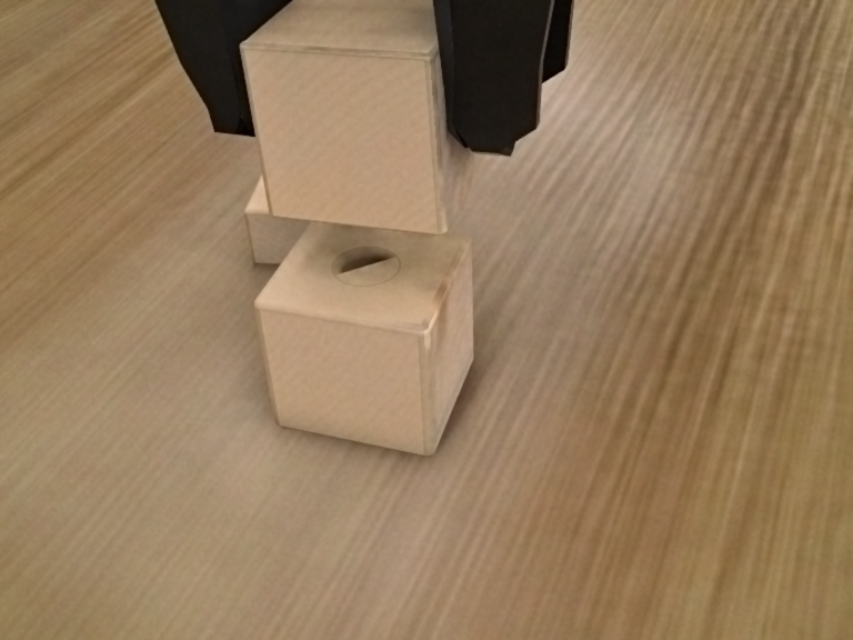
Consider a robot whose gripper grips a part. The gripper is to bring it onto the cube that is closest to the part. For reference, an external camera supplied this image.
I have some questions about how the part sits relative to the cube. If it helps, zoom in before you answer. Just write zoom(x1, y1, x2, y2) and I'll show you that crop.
zoom(140, 0, 630, 490)
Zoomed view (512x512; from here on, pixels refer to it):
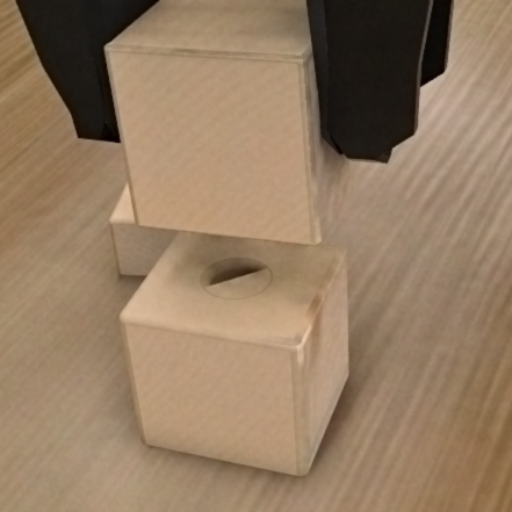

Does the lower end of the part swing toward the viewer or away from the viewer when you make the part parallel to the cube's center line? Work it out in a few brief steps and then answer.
Lower end at (257, 191)
20 mm back along its center line: (244, 75)
If it were straight, that would be at (249, 78)
The difference has a component of 3.0 px away from the viewer
At about 2.85 px/mm, that's 3.0 / 2.85 = 1.1 mm
Its upper end leans asin(1.1 / 20) = 3° that way, so its lower end points toward the viewer
Final answer: away

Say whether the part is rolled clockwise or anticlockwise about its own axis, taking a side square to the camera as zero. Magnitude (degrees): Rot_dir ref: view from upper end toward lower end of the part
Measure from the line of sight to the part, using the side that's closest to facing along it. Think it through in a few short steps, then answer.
Across its lower end, its midline runs from (171, 183) to (348, 200)
Square to the camera, that would run from (163, 201) to (351, 181)
So it's rolled about 24° clockwise
Final answer: clockwise, 24°

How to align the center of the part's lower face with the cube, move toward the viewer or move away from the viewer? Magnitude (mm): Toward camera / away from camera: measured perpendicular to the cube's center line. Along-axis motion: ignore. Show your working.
Lower end at (257, 191), cube at (236, 277)
Gap along the axis ≈ 13.9 mm
Pushed straight on, it lands at (262, 262)
Its miss has a component of 13.5 px away from the viewer
Scale that way ≈ 3.37 px/mm
Offset = 13.5 / 3.37 = 4.0 mm
Final answer: toward, 4.0 mm

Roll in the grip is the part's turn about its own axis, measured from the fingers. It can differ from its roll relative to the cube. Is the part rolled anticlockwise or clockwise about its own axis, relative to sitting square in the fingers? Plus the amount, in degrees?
clockwise, 2°

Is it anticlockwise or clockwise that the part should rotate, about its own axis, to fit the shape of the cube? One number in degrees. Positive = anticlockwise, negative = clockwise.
1

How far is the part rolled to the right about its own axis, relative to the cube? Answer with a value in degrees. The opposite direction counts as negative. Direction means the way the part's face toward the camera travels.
-1

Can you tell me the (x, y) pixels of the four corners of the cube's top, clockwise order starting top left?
(183, 219), (351, 242), (299, 346), (113, 315)

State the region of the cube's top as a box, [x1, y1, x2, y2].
[113, 219, 351, 346]

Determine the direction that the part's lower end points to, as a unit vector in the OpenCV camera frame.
[0.08, 0.81, 0.58]

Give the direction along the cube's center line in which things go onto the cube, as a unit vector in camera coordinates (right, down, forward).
[0.04, 0.79, 0.62]
